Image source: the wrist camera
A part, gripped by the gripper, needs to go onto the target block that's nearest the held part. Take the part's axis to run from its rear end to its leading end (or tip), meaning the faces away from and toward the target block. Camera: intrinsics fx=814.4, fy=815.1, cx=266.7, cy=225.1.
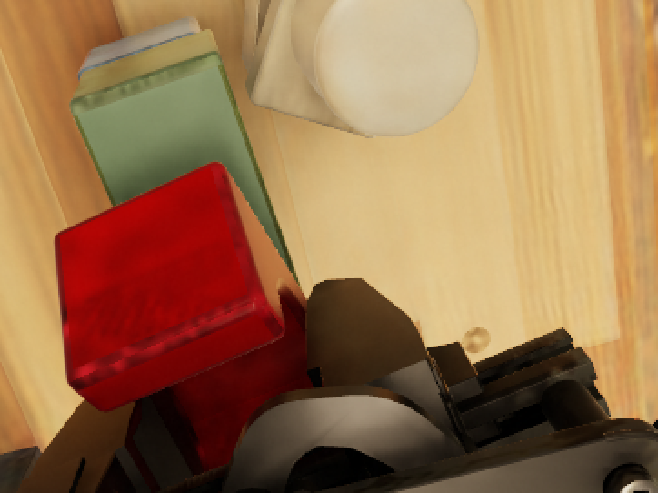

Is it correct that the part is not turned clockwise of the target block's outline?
Yes
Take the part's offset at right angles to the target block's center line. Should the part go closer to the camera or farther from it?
Closer
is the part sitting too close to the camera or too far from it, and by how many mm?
too far from the camera, 7.0 mm
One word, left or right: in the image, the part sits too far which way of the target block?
right
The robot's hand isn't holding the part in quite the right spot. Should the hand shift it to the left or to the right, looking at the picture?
It should shift it to the left.
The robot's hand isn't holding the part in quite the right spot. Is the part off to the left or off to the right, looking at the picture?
It's off to the right.
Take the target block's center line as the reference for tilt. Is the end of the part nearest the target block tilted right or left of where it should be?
left
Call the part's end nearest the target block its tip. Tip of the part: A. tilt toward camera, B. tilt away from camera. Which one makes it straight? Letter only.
B
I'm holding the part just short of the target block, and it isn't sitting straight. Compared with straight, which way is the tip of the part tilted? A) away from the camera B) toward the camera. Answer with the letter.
B
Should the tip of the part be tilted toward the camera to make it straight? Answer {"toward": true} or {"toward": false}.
{"toward": false}
